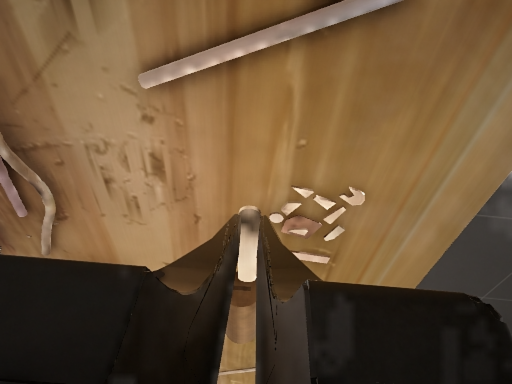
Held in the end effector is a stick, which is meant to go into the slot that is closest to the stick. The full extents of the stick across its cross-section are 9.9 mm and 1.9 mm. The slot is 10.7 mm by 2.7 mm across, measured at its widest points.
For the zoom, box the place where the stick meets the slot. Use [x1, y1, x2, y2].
[210, 240, 310, 340]
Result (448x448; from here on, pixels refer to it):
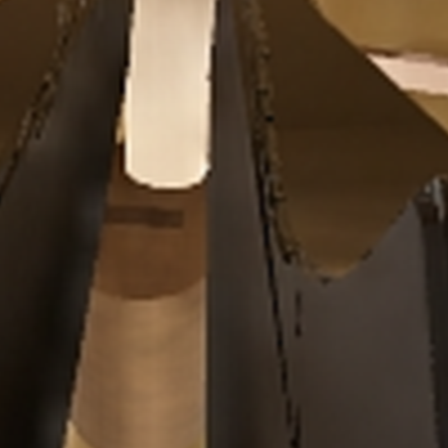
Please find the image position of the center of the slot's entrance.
x=142, y=216
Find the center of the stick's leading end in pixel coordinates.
x=165, y=181
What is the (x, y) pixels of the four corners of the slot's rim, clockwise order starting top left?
x=102, y=203, x=184, y=210, x=182, y=228, x=100, y=222
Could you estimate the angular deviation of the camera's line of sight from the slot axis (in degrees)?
28°
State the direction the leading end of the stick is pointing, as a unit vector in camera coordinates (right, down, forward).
[-0.05, 0.70, 0.71]
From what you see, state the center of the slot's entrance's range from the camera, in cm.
20.3 cm
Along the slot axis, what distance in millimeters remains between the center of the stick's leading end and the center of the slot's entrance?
12.8 mm
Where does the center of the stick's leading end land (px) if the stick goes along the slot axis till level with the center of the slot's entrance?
x=163, y=232
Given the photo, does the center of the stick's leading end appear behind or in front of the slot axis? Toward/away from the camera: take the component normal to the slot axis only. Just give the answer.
In front
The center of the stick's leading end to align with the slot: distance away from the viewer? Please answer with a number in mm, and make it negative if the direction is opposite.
2.3
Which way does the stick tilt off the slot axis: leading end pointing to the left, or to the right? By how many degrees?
Left, 1°
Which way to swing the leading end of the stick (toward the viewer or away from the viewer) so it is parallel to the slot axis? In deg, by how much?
0°
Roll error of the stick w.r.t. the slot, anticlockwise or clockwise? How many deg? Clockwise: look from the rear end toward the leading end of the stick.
0°
